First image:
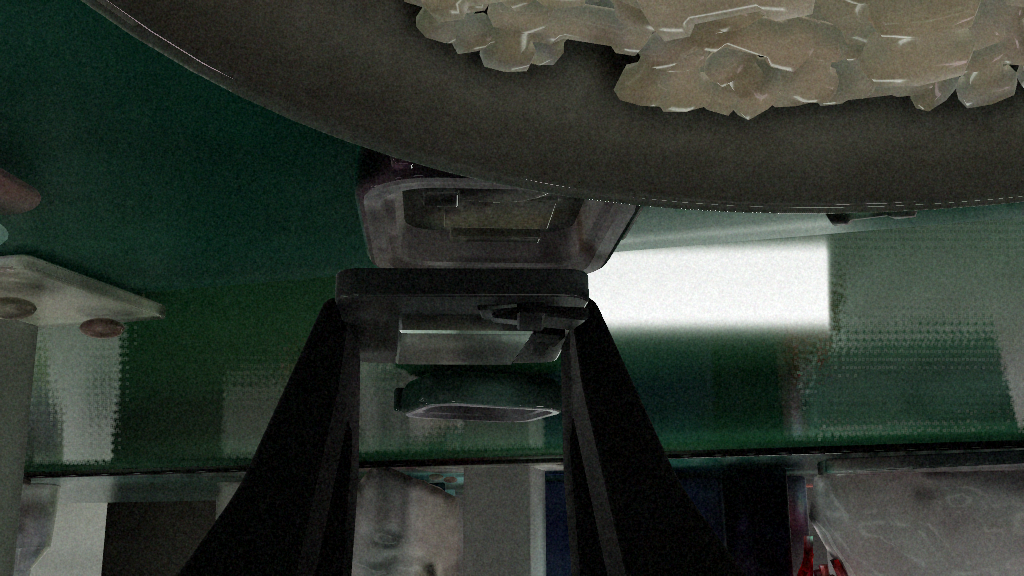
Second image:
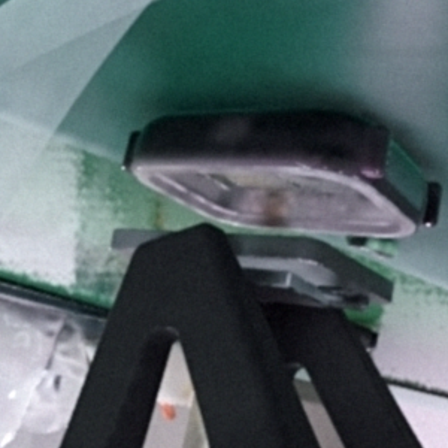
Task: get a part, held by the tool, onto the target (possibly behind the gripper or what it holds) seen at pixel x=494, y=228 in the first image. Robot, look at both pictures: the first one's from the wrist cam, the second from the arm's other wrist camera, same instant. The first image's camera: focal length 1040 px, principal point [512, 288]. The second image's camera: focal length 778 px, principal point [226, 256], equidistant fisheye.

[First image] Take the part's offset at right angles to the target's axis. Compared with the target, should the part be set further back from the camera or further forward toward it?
Further back
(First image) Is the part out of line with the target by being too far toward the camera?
Yes
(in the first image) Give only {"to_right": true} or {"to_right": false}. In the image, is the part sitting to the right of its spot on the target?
{"to_right": false}
